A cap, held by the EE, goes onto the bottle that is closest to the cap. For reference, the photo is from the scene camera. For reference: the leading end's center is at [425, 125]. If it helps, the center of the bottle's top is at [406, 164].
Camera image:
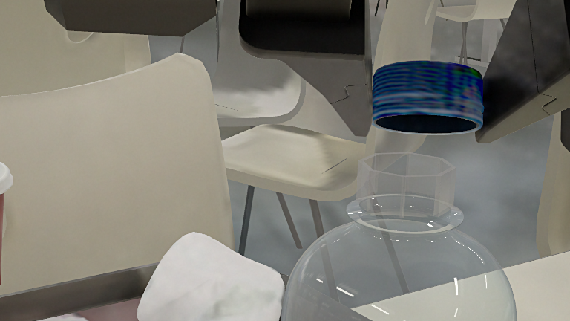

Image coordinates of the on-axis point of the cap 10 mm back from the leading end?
[427, 91]

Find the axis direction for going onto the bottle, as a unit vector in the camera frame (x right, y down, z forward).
[-0.03, 0.97, 0.26]

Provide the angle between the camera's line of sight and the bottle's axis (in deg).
75

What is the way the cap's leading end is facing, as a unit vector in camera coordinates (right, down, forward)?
[-0.06, 0.99, -0.14]

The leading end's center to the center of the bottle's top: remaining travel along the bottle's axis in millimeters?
9.4 mm

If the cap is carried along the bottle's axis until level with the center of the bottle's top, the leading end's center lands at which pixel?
[423, 156]

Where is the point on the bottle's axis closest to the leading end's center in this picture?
[408, 131]

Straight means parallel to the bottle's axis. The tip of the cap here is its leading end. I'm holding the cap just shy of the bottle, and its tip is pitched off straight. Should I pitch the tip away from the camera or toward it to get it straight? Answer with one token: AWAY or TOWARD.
AWAY

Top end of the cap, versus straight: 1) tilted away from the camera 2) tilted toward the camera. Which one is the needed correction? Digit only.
2

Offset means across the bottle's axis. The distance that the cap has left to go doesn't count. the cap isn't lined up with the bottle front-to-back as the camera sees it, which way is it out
back, away from the camera

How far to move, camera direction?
9.4 mm toward the camera.

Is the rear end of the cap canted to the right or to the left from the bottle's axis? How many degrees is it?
1 degree left
